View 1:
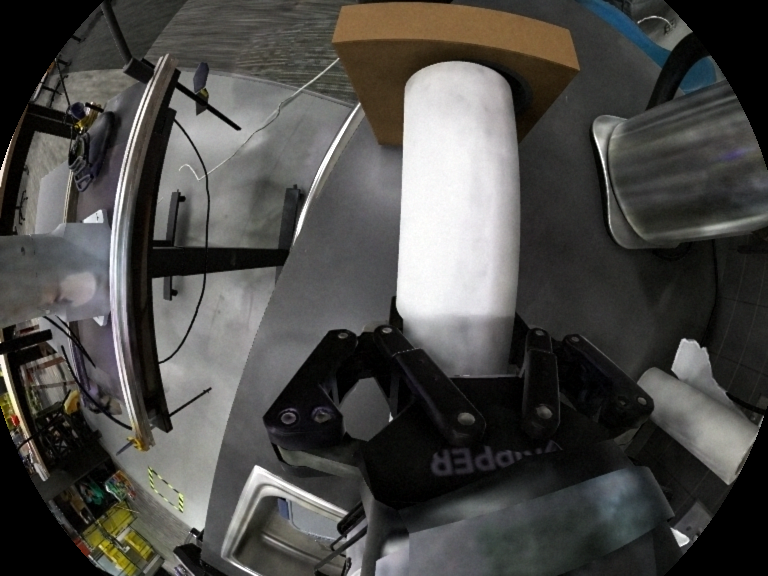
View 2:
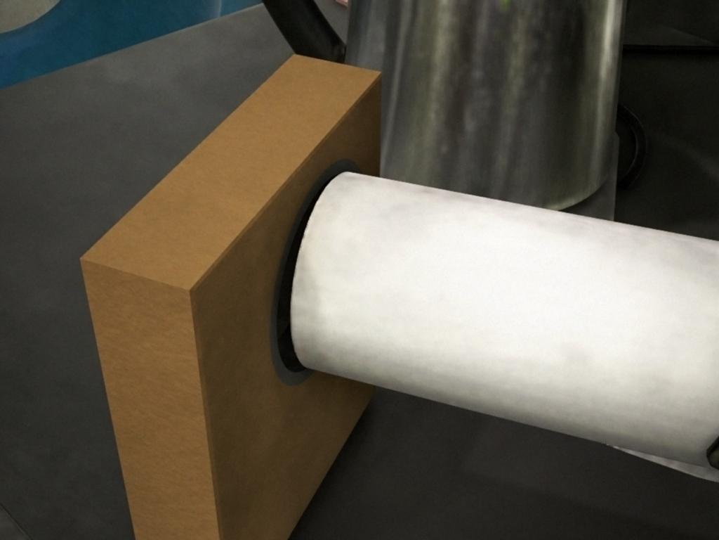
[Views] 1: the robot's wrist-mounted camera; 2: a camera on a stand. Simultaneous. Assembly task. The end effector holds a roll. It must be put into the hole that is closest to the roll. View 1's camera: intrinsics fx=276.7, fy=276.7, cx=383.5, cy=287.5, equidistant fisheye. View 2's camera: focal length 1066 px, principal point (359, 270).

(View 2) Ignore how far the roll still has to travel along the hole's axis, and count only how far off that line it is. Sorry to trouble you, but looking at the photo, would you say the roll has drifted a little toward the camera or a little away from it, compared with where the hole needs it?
toward
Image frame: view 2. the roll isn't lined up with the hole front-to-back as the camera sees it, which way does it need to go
back, away from the camera
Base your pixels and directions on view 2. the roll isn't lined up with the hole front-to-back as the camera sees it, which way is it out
forward, toward the camera
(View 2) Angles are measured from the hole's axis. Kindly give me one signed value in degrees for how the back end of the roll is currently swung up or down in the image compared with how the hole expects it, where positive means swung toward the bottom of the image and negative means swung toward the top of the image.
-3.1°
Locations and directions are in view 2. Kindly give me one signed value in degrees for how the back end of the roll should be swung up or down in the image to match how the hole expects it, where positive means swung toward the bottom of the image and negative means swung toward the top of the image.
+3.1°
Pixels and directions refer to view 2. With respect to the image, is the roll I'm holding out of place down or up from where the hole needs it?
up
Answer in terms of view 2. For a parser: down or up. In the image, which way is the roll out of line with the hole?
up
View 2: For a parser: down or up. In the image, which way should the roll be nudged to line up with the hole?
down
